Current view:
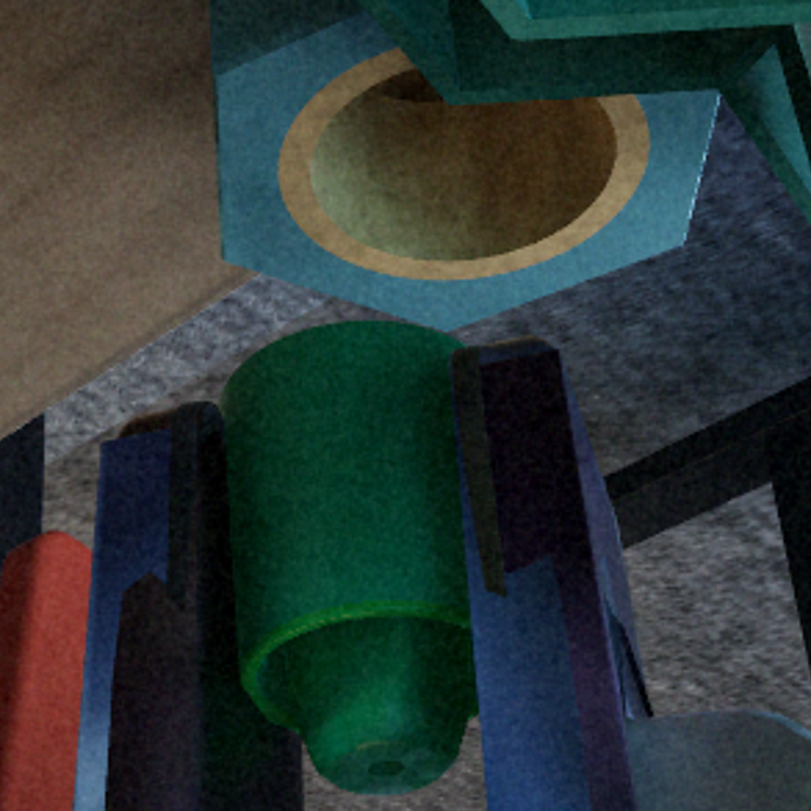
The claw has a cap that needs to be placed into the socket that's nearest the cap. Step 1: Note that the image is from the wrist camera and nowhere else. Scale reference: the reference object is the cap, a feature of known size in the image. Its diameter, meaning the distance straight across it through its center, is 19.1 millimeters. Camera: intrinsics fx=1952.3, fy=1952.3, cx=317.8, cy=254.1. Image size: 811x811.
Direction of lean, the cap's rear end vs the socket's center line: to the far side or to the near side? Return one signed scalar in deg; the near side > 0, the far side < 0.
+1

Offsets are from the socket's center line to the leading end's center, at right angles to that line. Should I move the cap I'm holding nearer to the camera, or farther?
I should move it nearer.
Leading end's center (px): (358,403)
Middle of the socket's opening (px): (463,165)
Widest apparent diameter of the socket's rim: 307 px
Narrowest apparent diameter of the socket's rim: 199 px
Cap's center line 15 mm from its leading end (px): (373,595)
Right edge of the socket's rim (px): (616,149)
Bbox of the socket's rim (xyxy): [310, 58, 616, 260]
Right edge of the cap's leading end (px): (497,389)
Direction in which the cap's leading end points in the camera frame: [-0.05, -0.77, 0.64]
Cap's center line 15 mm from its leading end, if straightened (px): (373,598)
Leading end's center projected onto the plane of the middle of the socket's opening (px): (345,249)
